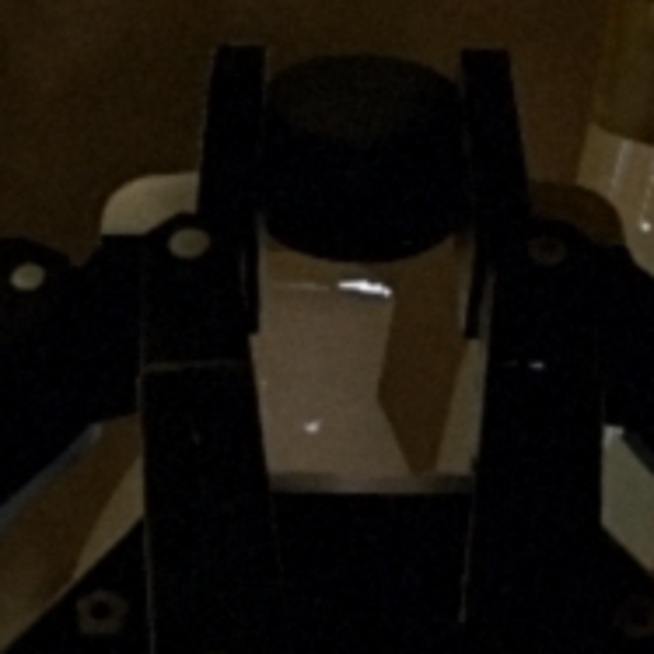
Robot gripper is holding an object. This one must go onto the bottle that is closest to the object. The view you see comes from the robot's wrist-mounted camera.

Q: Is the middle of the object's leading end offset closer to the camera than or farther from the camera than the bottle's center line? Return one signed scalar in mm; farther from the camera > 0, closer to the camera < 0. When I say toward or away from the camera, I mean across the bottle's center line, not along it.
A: 0.3
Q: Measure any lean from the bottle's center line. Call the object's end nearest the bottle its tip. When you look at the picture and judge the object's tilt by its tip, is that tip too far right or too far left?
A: The tip is too far right.
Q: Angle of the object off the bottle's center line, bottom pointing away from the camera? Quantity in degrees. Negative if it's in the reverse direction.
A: 10.9
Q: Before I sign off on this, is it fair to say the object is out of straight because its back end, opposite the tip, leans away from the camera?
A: No
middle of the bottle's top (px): x=312, y=285
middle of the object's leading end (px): x=358, y=209
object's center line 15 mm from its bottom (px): x=361, y=118
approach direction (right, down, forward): [-0.18, 0.93, 0.32]
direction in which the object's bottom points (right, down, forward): [-0.04, 0.87, 0.49]
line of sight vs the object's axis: 59.4 deg
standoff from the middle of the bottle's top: 13.1 mm
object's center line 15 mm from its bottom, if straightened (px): x=376, y=112
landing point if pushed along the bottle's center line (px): x=343, y=290
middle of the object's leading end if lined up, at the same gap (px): x=326, y=204
